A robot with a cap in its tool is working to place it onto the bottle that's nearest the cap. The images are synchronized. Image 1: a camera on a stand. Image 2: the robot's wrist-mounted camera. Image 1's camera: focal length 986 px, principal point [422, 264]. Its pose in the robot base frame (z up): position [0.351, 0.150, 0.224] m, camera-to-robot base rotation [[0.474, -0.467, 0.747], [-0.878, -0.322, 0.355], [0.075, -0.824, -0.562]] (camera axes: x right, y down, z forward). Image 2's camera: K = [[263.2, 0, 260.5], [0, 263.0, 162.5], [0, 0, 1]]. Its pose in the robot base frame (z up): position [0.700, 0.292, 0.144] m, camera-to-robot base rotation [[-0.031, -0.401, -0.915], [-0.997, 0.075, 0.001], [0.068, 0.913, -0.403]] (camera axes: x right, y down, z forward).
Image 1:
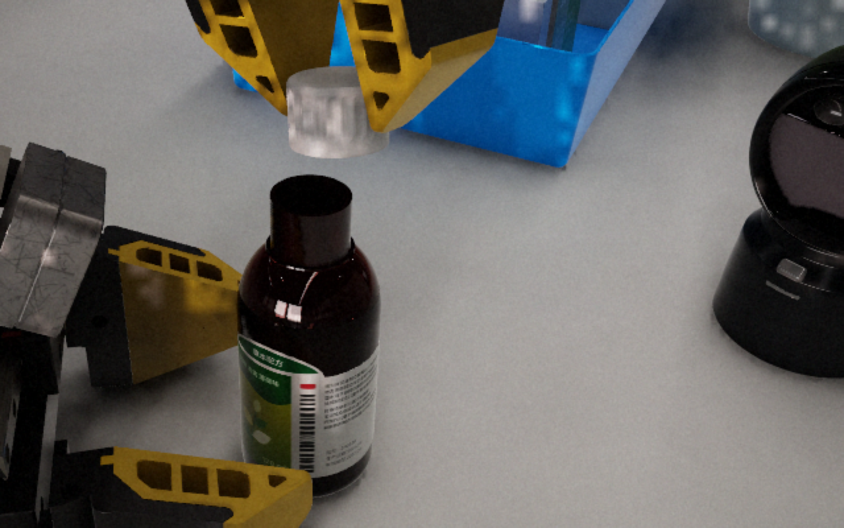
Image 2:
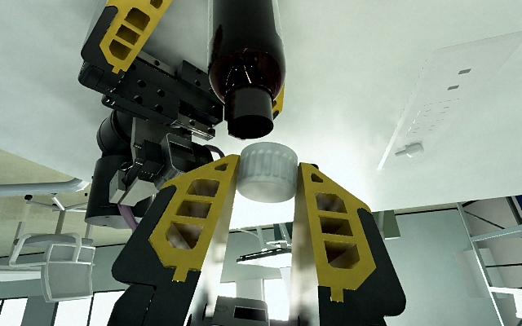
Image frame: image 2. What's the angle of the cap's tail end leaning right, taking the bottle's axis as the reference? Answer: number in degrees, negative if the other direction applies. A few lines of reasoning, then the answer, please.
Leading end at [269, 158]
20 mm back along its center line: [265, 193]
If it were straight, that would be at [272, 195]
The difference has a component of 6.4 px left
At about 2.07 px/mm, that's 6.4 / 2.07 = 3.1 mm
Its tail end leans asin(3.1 / 20) = 9° that way, so its leading end points right
So: -9

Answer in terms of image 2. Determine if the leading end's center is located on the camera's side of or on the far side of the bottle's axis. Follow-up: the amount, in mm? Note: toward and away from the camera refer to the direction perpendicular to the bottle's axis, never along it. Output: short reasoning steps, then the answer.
Image 2: leading end at [269, 158], bottle at [250, 127]
Image 1: leading end at [339, 142], bottle at [311, 194]
Let g be the gap along the axis, d the offset away from image 2's camera, and s the offset to the right in image 2
s ≈ 8.6 mm
In image 2 it looks 16.0 mm out along the axis: 0.85 g + 0.52 d - 0.02 s = 16.0
In image 1 it looks 15.7 mm out along the axis: 0.86 g - 0.43 d - 0.28 s = 15.7
Solving: g = 20.1 mm, d = -1.8 mm
So: 1.8 mm to the camera's side

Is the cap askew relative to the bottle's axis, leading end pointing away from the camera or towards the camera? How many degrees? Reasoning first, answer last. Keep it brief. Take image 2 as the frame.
If it were straight, the cap would be seen about 65° from end-on
It's seen about 59° from end-on
Its tail end leans 65 - 59 = 6° towards the camera, so its leading end points away from the camera
So: 6 degrees away

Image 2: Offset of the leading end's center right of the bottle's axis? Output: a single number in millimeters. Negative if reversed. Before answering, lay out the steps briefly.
Leading end at [269, 158], bottle at [250, 127]
Gap along the axis ≈ 20.0 mm
Pushed straight on, it lands at [266, 125]
Its miss has a component of 15.5 px right
Scale that way ≈ 1.81 px/mm
Offset = 15.5 / 1.81 = 8.6 mm
So: 8.6
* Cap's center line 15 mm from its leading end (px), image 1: [337, 93]
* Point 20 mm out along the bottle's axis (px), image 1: [312, 137]
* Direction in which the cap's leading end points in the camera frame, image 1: [0.01, 0.91, 0.41]
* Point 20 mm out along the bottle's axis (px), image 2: [252, 160]
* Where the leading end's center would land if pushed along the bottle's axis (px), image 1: [337, 200]

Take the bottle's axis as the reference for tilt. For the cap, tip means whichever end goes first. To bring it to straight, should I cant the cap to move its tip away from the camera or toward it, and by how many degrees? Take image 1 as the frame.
Tip away from the camera, 10°

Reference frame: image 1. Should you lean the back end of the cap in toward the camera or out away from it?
toward
